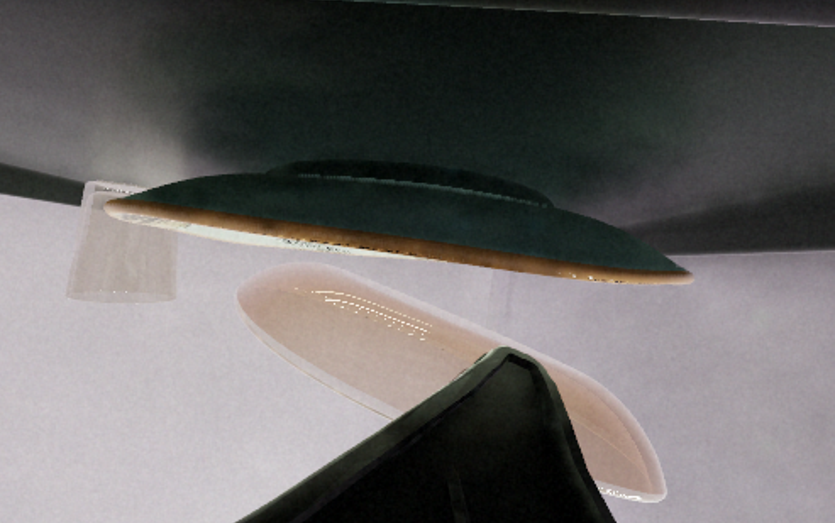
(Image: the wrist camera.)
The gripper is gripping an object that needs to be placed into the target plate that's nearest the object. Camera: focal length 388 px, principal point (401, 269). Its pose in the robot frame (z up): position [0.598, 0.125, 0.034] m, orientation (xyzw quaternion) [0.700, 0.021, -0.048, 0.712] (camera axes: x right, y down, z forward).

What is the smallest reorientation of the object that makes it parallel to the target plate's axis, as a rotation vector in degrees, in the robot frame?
[4, 17, 0]

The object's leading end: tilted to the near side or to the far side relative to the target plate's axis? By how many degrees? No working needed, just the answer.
far side, 4°

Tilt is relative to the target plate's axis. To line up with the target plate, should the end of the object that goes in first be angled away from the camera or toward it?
toward

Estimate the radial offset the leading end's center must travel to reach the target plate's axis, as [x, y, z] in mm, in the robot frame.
[-24.6, -20.3, 0.0]
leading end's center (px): (446, 313)
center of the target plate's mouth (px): (392, 249)
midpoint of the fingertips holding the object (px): (460, 352)
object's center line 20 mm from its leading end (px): (426, 362)
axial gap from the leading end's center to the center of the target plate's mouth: 23.2 mm
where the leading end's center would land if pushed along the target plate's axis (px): (452, 253)
